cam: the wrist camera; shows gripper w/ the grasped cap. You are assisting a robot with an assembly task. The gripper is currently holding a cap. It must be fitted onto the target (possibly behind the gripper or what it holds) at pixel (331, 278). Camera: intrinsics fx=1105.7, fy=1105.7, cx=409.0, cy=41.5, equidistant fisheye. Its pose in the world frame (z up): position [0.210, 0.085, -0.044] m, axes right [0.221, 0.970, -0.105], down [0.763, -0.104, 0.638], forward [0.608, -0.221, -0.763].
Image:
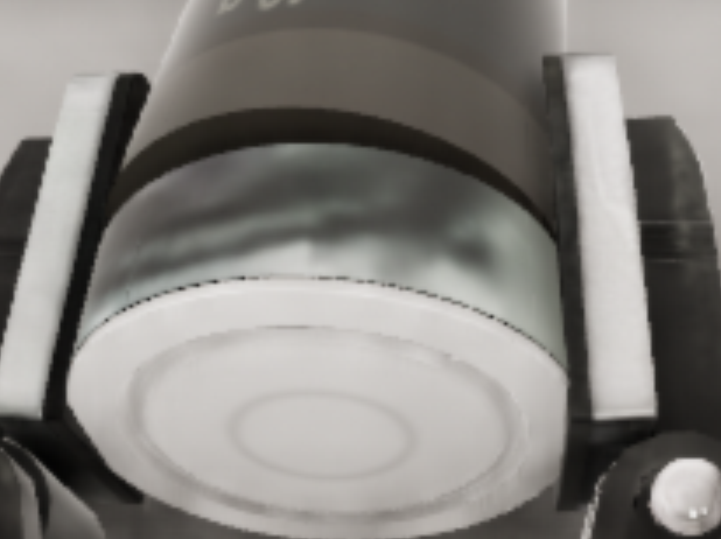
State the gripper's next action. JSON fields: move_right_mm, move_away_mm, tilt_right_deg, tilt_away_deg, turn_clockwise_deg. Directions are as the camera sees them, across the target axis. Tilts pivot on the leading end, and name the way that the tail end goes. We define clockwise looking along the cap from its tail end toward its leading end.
{"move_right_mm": -0.5, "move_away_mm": -0.9, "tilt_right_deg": -5, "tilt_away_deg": 0, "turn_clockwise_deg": 0}

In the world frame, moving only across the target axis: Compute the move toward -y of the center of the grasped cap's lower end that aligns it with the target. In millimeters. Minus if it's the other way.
0.1

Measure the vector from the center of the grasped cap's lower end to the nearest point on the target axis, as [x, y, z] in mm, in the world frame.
[-1.0, -0.1, 0.0]

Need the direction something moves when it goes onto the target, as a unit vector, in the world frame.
[0.00, 0.00, -1.00]
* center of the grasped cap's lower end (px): (331, 307)
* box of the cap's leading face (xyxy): [96, 143, 569, 424]
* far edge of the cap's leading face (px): (309, 421)
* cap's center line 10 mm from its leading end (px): (323, 408)
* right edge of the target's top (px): (561, 319)
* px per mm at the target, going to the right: 11.7
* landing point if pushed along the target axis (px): (335, 285)
